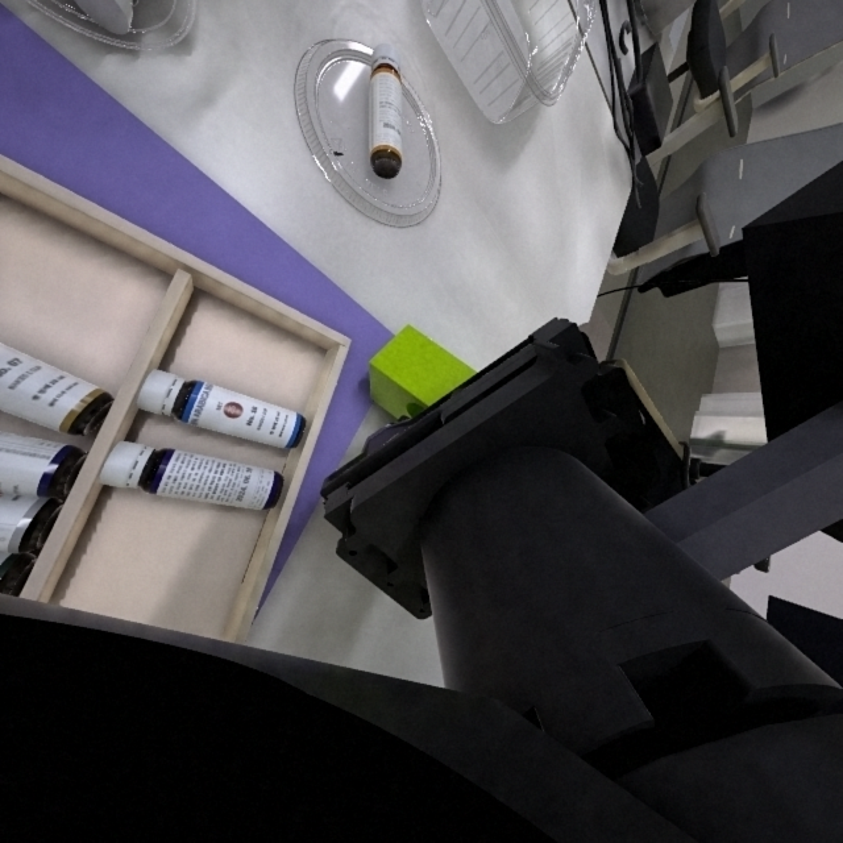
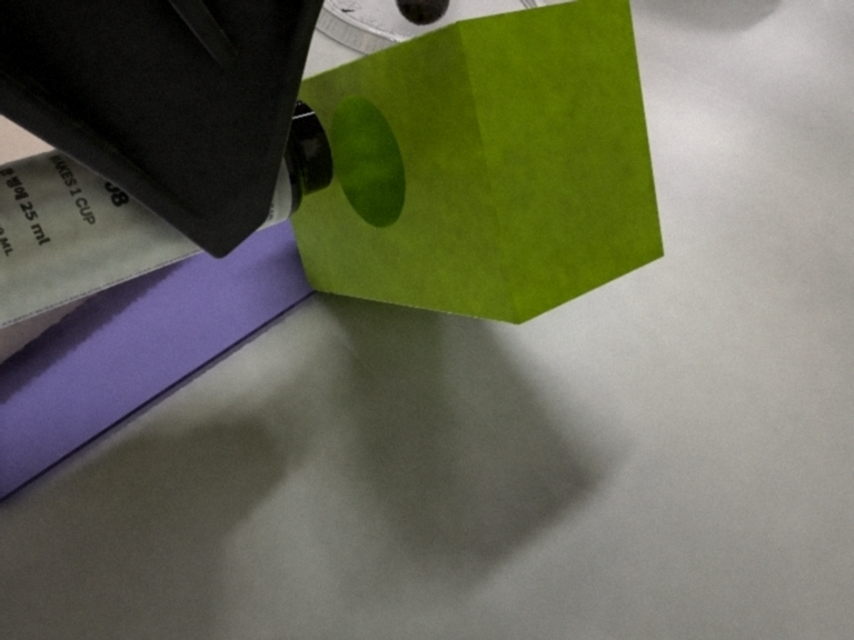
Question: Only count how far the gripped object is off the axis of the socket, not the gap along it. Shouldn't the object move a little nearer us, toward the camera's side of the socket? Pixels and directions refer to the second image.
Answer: Yes
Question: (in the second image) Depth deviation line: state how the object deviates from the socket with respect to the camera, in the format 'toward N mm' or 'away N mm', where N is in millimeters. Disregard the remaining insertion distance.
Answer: away 1 mm
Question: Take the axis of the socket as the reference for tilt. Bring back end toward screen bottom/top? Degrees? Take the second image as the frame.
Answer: Toward screen top, 4°
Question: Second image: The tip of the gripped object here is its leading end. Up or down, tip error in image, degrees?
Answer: Up 4°
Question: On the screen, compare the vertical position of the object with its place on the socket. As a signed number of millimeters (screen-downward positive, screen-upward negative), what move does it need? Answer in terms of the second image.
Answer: +6 mm
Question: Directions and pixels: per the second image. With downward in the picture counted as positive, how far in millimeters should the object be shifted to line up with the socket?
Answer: +6 mm
